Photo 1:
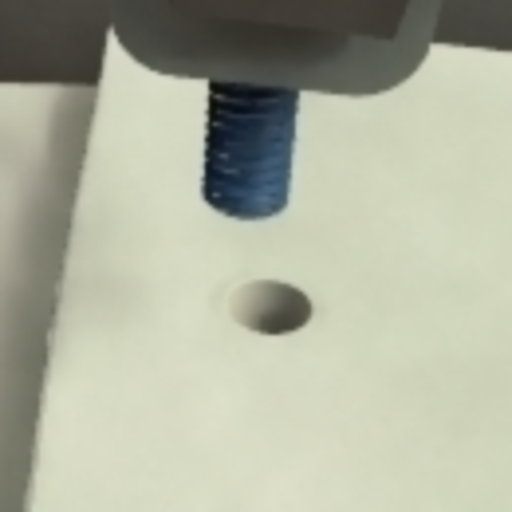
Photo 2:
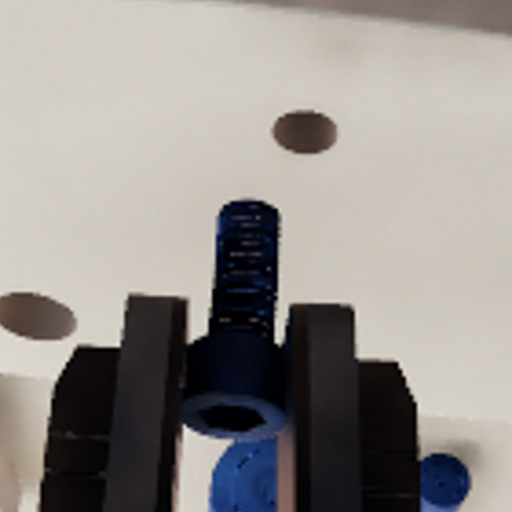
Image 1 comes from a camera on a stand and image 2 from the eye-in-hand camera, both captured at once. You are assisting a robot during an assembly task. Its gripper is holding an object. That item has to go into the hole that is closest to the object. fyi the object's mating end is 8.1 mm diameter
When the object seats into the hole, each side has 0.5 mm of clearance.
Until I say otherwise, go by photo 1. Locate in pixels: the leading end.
[244, 198]
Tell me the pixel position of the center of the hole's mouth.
[268, 305]
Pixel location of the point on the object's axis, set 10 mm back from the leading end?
[253, 99]
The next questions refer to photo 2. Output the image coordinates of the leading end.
[249, 214]
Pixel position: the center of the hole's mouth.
[305, 133]
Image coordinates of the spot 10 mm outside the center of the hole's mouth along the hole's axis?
[301, 191]
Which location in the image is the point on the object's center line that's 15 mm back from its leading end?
[240, 318]
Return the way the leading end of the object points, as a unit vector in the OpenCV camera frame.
[0.06, -0.84, 0.53]
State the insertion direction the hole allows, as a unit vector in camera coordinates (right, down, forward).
[0.08, -0.85, 0.53]
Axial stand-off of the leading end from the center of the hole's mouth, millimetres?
17.7 mm
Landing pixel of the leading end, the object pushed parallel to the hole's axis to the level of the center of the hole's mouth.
[259, 107]
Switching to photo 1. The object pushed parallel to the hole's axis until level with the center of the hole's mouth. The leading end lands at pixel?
[231, 345]
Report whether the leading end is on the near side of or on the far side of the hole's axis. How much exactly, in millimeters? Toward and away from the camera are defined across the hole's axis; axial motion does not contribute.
7.0 mm to the near side
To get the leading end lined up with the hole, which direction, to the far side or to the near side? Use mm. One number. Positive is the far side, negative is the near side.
7.0
